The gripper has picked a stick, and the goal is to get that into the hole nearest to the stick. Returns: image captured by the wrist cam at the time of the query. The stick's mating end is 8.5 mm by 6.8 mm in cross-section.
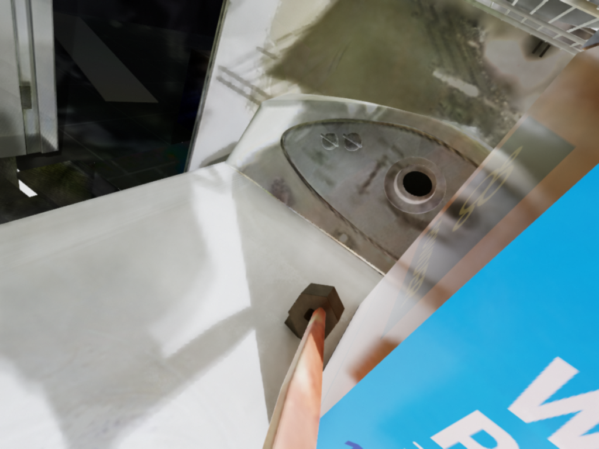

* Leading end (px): x=319, y=311
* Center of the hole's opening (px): x=312, y=317
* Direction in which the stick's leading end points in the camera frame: [0.16, -0.14, 0.98]
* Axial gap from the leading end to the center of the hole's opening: 2.3 mm
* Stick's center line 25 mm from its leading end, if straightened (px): x=309, y=327
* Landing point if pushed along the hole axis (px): x=320, y=310

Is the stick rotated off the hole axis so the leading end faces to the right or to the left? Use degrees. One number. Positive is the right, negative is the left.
-8

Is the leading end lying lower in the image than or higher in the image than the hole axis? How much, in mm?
Higher, 5.1 mm

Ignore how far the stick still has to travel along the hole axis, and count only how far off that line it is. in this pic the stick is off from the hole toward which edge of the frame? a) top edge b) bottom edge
a

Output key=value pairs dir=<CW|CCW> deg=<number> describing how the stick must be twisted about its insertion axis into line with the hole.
dir=CCW deg=15

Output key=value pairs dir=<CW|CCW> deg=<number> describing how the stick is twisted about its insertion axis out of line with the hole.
dir=CW deg=15

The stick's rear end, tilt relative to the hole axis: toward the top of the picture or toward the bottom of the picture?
Down
